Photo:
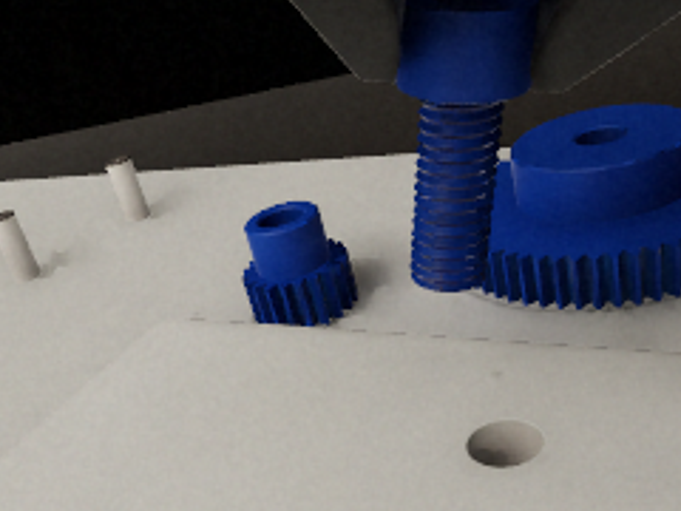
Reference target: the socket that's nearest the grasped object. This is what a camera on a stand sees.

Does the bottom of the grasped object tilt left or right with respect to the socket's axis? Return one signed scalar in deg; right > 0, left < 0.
-14
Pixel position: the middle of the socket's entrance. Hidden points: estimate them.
(504, 442)
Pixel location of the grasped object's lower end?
(447, 275)
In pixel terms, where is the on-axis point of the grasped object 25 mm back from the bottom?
(467, 35)
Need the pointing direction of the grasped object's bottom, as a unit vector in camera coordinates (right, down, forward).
[0.04, 0.85, 0.53]
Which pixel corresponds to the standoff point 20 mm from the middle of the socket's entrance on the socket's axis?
(480, 300)
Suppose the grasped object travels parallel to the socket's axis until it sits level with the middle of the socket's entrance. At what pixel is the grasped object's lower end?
(479, 445)
